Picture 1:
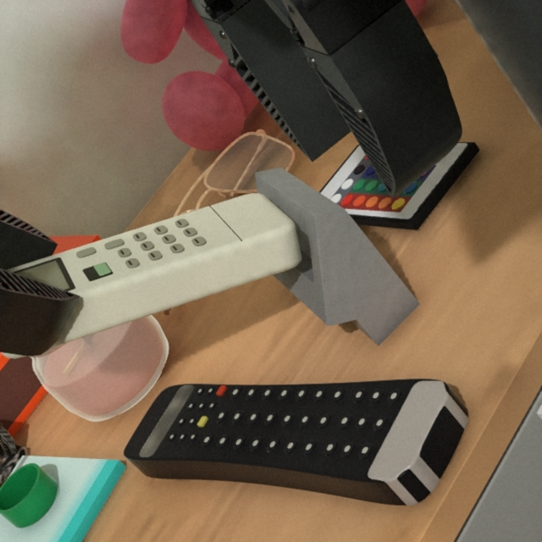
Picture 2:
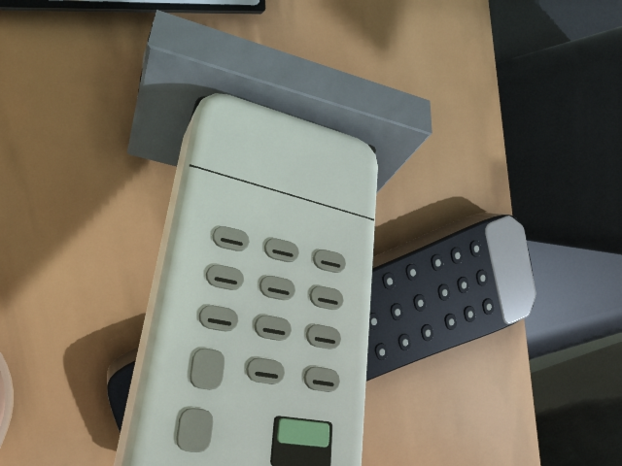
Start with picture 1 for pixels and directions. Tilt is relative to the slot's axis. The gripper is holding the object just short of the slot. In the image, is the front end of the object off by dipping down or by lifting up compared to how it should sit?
up

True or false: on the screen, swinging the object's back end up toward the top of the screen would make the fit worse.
False

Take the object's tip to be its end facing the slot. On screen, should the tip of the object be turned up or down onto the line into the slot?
down

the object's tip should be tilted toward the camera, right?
no

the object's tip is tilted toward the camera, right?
yes

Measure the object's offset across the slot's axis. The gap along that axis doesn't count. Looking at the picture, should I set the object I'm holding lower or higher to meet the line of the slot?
lower

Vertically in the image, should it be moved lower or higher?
Lower

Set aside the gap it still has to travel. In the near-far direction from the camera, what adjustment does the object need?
Move it farther from the camera.
